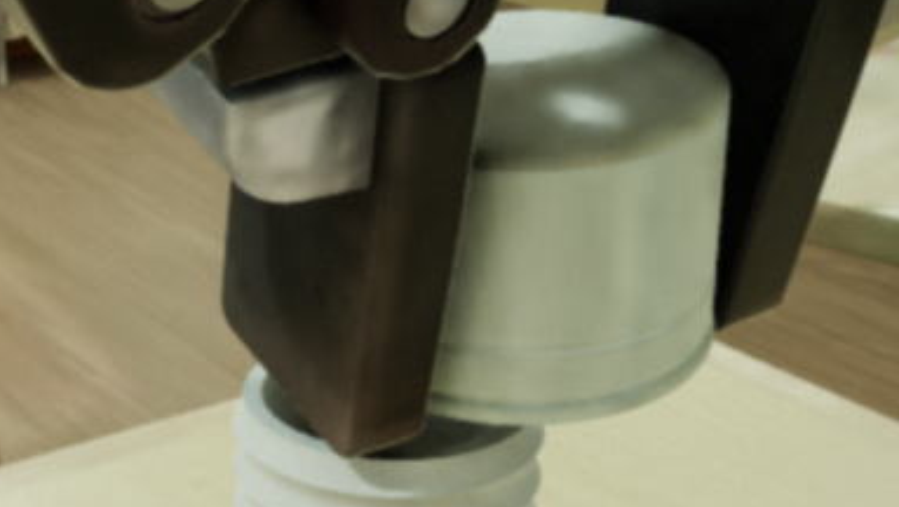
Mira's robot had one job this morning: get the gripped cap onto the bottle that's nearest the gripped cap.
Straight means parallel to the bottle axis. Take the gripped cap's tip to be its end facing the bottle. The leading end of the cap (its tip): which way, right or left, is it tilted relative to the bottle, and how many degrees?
Right, 2°
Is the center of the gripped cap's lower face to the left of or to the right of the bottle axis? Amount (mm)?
10.3 mm right
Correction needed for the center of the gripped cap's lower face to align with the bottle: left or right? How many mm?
10.3 mm left
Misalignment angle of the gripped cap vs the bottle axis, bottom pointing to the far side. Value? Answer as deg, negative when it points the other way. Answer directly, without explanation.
+6
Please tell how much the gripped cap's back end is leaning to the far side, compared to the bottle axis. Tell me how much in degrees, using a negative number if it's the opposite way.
-6
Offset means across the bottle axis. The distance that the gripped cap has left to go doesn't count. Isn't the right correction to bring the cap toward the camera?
Yes
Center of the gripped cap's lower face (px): x=512, y=325
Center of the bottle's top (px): x=386, y=391
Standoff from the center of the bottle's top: 4.9 mm
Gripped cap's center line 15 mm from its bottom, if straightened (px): x=524, y=161
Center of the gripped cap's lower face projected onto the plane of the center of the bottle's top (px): x=509, y=376
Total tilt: 7 degrees
